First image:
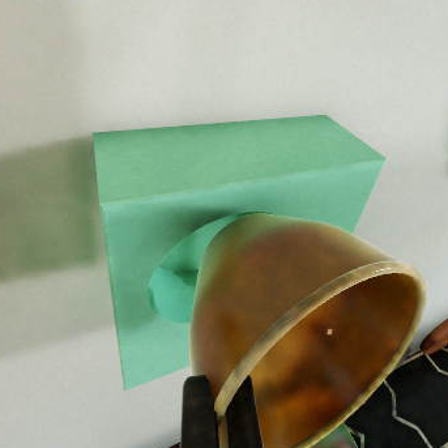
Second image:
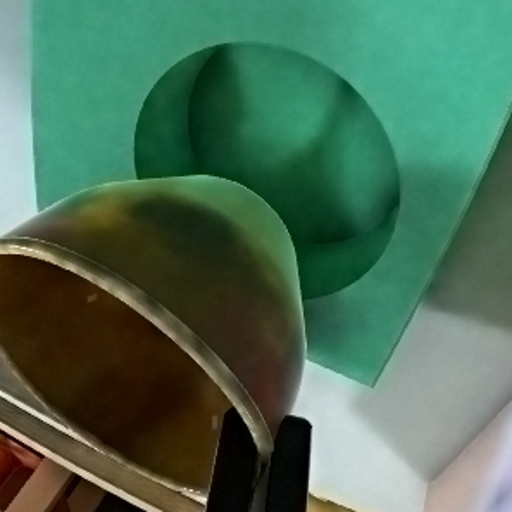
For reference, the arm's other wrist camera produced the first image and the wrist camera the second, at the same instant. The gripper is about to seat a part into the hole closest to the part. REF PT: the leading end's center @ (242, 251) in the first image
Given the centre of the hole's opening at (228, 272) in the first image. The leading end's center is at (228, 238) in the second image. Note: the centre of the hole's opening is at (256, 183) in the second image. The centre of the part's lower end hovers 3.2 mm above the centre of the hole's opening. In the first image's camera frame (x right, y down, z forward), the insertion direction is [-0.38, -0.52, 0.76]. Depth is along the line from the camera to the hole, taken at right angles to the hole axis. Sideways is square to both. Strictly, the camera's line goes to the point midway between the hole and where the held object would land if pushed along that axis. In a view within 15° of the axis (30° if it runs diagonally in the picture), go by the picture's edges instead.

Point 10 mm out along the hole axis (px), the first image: (237, 292)
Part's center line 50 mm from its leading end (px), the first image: (330, 371)
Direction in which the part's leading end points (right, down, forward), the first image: [-0.46, -0.40, 0.80]
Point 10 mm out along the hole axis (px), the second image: (239, 202)
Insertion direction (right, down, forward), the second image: [0.40, -0.61, 0.69]
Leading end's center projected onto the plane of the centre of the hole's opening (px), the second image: (234, 232)
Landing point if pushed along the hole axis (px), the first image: (239, 245)
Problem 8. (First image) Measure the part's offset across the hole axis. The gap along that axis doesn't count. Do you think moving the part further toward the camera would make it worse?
Yes
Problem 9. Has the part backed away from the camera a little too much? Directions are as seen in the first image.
No
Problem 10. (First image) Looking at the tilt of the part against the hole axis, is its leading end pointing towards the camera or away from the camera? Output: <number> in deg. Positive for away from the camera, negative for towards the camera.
6
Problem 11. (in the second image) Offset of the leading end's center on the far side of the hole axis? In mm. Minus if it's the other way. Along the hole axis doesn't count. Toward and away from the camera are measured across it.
15.3
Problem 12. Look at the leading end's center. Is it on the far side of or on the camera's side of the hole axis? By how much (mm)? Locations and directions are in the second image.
Far side, 15.3 mm
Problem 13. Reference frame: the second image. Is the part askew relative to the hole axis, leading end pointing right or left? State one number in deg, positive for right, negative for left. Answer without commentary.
1
